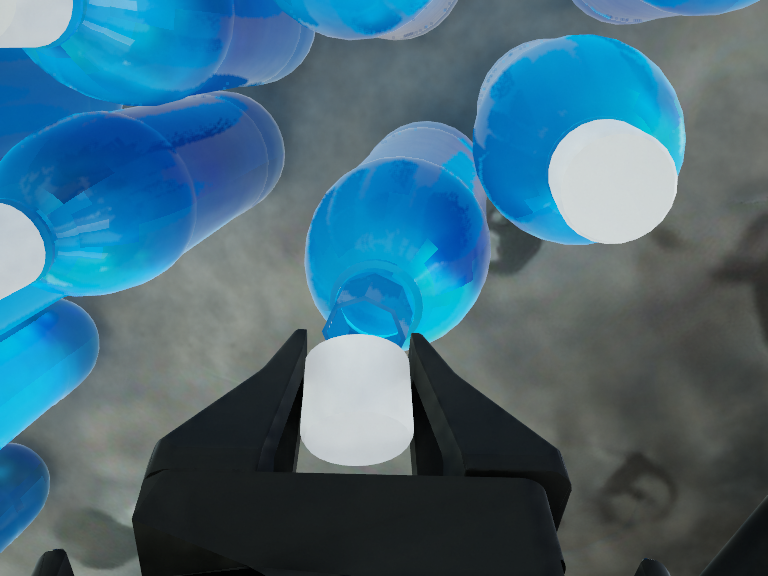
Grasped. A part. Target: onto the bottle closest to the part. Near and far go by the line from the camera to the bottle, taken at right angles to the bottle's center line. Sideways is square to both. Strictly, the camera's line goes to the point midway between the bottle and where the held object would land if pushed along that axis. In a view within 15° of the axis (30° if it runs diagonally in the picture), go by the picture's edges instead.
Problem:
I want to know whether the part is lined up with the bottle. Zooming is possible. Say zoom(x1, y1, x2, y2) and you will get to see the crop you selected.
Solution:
zoom(270, 230, 510, 470)
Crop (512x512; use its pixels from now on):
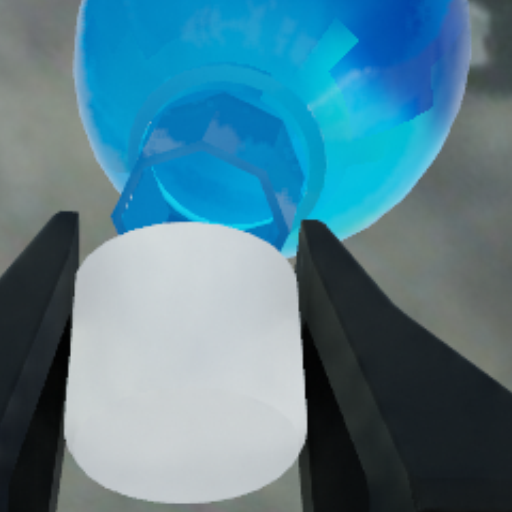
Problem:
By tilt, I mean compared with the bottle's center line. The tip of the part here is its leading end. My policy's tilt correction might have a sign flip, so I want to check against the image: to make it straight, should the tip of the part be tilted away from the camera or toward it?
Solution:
The tip should be tilted away from the camera.
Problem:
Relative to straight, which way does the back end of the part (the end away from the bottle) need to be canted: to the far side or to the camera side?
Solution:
Camera side
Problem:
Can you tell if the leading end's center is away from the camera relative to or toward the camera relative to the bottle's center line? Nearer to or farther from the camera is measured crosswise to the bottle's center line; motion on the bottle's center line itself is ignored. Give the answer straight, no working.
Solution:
Away
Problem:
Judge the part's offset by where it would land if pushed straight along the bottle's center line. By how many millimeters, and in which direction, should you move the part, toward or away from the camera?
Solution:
6.3 mm toward the camera
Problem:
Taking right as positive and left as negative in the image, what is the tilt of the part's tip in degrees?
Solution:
-18°
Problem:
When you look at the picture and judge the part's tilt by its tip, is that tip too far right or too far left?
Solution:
The tip is too far left.
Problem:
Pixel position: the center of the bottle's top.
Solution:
(199, 224)
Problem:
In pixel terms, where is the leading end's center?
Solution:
(185, 292)
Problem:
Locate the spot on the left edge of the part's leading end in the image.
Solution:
(74, 277)
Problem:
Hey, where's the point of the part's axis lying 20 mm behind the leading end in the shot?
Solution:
(186, 420)
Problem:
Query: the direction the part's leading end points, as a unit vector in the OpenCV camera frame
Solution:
[-0.03, -0.73, 0.68]
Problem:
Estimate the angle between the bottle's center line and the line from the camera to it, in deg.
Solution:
26°
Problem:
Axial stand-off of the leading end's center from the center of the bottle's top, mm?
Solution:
8.3 mm
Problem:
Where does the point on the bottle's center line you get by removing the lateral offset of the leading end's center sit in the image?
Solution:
(189, 250)
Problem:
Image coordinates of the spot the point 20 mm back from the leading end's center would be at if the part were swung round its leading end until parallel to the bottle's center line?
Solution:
(157, 365)
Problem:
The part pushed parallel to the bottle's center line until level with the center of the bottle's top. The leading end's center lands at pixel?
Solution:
(195, 266)
